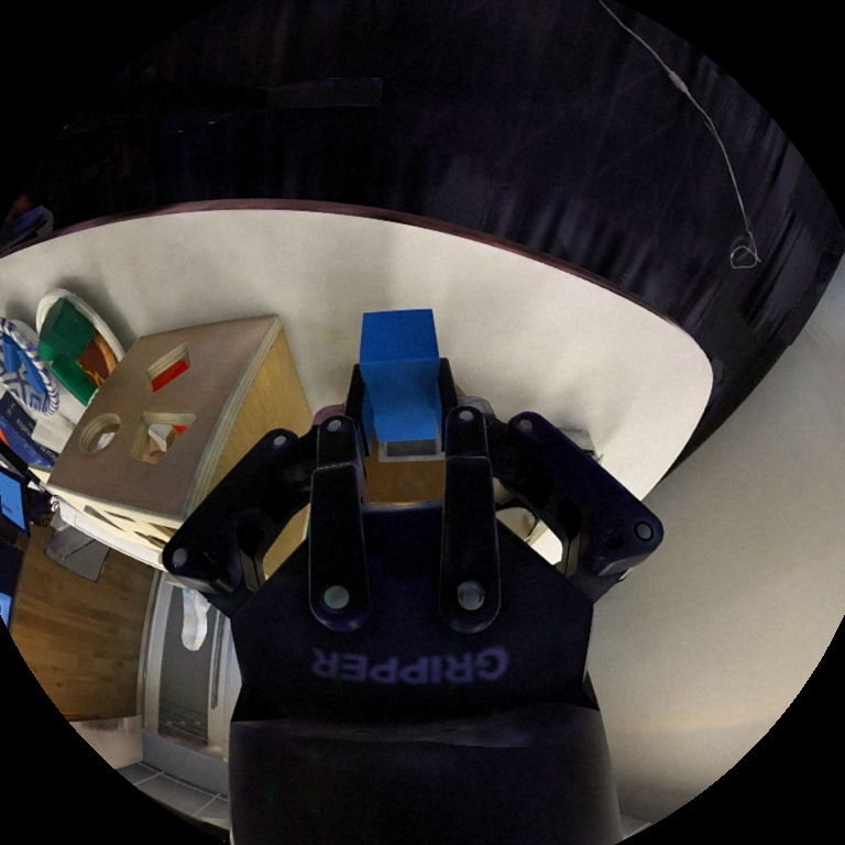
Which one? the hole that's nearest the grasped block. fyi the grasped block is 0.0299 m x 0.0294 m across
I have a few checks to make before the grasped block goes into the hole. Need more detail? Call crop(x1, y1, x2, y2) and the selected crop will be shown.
crop(290, 300, 490, 500)
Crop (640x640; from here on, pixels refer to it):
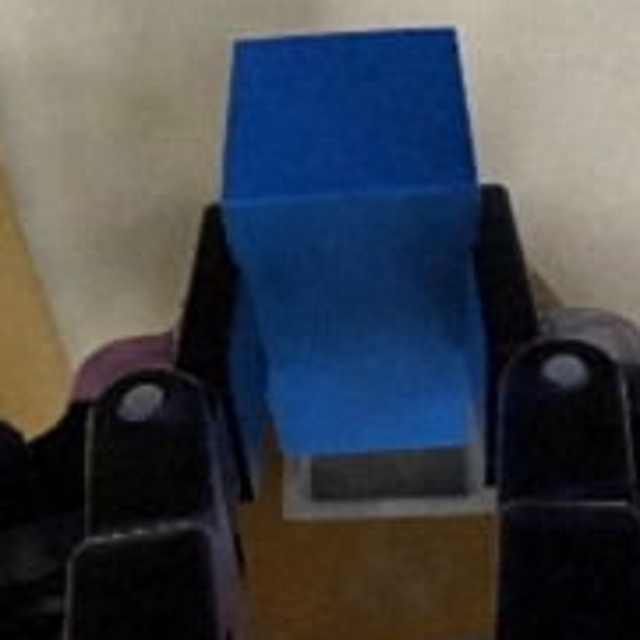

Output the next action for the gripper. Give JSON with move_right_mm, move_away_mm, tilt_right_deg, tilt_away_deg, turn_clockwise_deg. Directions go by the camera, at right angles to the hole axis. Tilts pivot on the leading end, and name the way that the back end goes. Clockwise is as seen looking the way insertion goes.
{"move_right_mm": 2.3, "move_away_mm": 0.4, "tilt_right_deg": 1, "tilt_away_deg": -4, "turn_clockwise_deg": 1}

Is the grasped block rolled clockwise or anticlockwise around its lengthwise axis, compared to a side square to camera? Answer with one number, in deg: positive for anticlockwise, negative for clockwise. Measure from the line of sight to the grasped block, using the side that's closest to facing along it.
-2

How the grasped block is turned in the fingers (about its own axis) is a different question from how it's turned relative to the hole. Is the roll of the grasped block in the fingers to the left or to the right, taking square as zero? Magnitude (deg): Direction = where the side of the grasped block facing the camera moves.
0 degrees
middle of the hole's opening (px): [386, 419]
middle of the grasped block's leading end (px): [370, 373]
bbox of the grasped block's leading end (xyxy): [282, 297, 466, 457]
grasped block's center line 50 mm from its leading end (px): [351, 161]
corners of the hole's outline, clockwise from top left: [302, 348], [465, 342], [477, 496], [301, 502]
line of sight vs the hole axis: 26 degrees
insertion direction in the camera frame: [-0.01, 0.47, 0.88]
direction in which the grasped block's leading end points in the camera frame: [0.01, 0.53, 0.85]
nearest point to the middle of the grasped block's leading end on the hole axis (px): [384, 370]
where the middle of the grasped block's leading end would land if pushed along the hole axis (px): [373, 422]
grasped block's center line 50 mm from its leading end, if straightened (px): [357, 181]
